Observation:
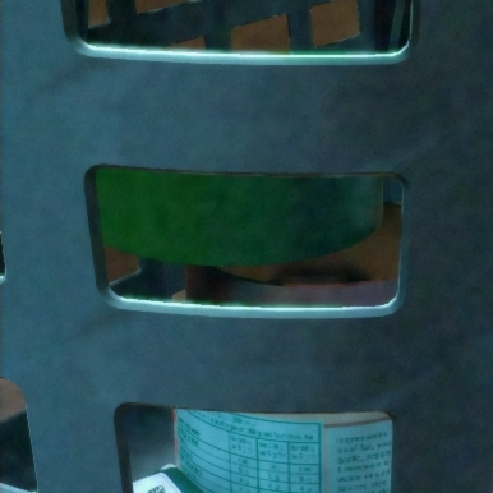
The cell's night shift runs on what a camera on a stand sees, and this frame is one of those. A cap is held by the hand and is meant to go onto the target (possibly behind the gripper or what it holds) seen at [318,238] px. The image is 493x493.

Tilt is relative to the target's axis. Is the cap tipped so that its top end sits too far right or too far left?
right
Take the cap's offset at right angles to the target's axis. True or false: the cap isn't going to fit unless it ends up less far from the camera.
True
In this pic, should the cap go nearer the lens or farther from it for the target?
Nearer
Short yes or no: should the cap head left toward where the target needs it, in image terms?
No
